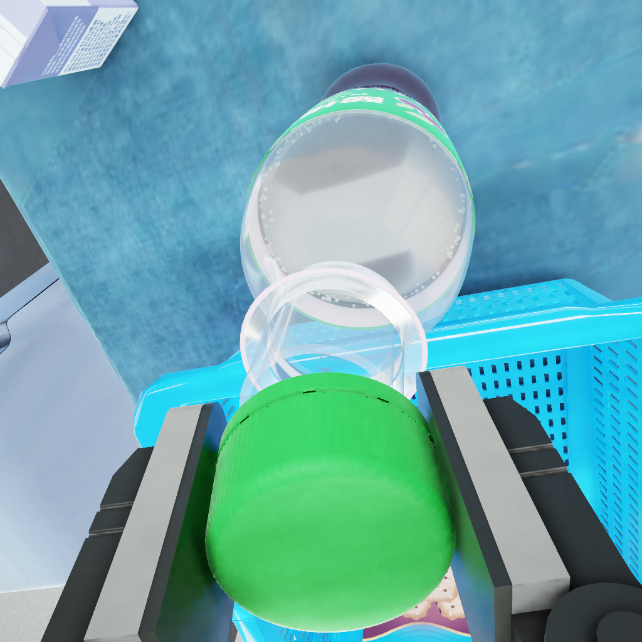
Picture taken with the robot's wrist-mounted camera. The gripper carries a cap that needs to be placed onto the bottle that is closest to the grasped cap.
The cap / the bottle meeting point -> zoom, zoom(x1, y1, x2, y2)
zoom(170, 260, 500, 590)
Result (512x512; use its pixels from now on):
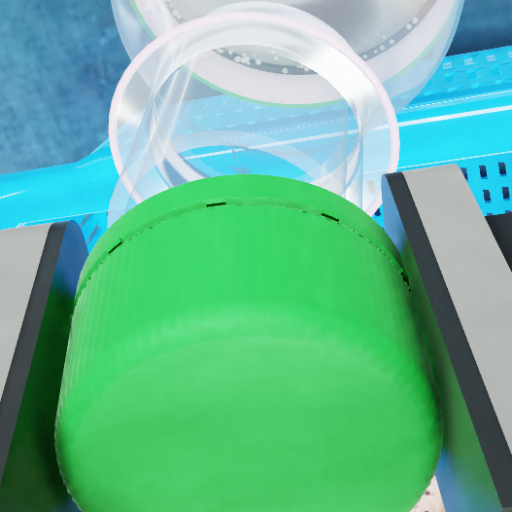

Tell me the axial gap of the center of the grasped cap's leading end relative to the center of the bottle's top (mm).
6.4 mm

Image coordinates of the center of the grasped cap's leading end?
(243, 311)

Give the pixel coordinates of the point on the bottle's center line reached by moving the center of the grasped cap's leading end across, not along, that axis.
(223, 284)

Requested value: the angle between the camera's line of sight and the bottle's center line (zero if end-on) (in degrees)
39 degrees

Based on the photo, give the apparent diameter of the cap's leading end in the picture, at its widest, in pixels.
334 px

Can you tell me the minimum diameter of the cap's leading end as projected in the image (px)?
251 px

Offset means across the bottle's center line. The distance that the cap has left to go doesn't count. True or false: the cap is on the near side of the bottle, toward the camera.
False

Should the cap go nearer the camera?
Yes

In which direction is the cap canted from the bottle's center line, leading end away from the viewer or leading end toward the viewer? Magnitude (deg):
Away, 2 degrees

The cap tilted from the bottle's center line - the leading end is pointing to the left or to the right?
Left

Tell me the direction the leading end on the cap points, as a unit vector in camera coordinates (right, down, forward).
[-0.02, -0.49, 0.87]

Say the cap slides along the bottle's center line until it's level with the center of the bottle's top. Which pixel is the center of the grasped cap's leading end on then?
(250, 265)

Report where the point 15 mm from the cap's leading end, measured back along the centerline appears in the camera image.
(249, 448)

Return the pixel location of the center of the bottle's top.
(232, 239)
